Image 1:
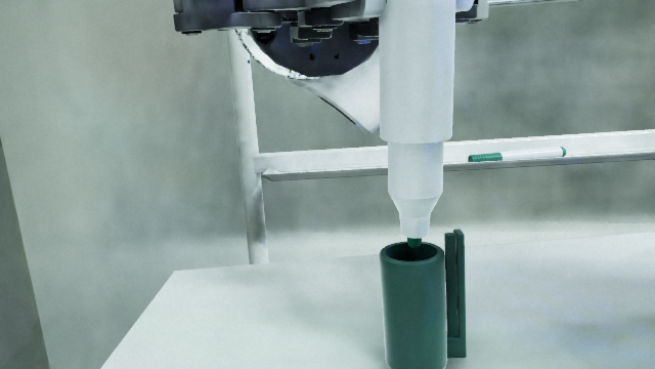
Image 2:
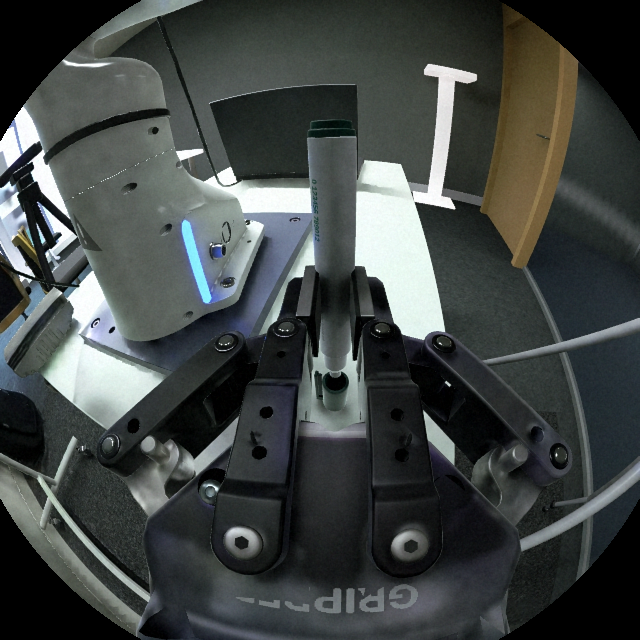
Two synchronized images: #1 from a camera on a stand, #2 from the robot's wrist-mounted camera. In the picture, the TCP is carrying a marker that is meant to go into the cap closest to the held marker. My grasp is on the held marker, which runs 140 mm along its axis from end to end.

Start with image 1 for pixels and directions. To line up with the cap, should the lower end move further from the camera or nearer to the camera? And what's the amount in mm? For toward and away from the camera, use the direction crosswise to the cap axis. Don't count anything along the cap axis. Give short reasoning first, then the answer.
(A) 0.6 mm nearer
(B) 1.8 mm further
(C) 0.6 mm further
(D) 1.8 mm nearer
Image 1: lower end at [414, 247], cap at [411, 251]
Image 2: lower end at [335, 377], cap at [335, 381]
Let g be the gap along the axis, d the offset away from image 1's camera, and s the offset to the right in image 1
s ≈ 0.9 mm
In image 1 it looks 1.2 mm out along the axis: 0.93 g + 0.36 d = 1.2
In image 2 it looks 2.7 mm out along the axis: 0.48 g - 0.83 d + 0.29 s = 2.7
Solving: g = 2.0 mm, d = -1.8 mm
Final answer: B
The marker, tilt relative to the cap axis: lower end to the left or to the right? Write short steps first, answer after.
Lower end at [414, 247]
50 mm back along its center line: [416, 52]
If it were straight, that would be at [408, 52]
The difference has a component of 7.1 px to the right
At about 4.26 px/mm, that's 7.1 / 4.26 = 1.7 mm
Its back end leans asin(1.7 / 50) = 2° that way, so its lower end points to the left
Final answer: left
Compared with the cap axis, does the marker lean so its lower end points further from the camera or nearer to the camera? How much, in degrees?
further, 5°
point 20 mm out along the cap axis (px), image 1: [409, 179]
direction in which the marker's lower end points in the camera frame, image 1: [0.05, 0.95, 0.30]
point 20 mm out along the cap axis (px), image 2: [335, 364]
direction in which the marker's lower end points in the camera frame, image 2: [0.04, 0.74, 0.67]
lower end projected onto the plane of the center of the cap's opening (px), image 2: [335, 378]
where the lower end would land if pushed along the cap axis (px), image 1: [414, 254]
